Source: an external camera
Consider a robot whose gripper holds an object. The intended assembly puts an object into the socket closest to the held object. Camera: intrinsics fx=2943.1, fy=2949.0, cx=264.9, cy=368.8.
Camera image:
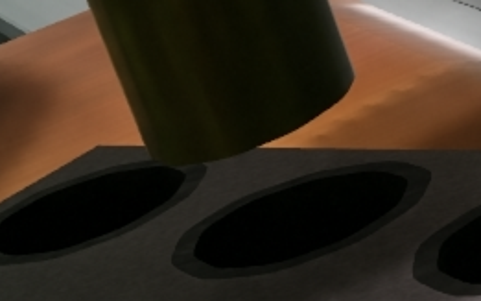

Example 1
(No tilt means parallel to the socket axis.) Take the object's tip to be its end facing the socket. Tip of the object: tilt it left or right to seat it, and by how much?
Left by 2°

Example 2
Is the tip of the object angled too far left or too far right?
Too far right

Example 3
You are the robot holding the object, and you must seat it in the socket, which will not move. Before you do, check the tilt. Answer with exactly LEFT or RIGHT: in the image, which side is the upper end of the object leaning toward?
LEFT

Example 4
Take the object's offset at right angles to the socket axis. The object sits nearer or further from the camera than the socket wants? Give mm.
Further, 2.8 mm.

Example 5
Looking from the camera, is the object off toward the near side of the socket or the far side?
Far side

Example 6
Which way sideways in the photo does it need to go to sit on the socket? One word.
right
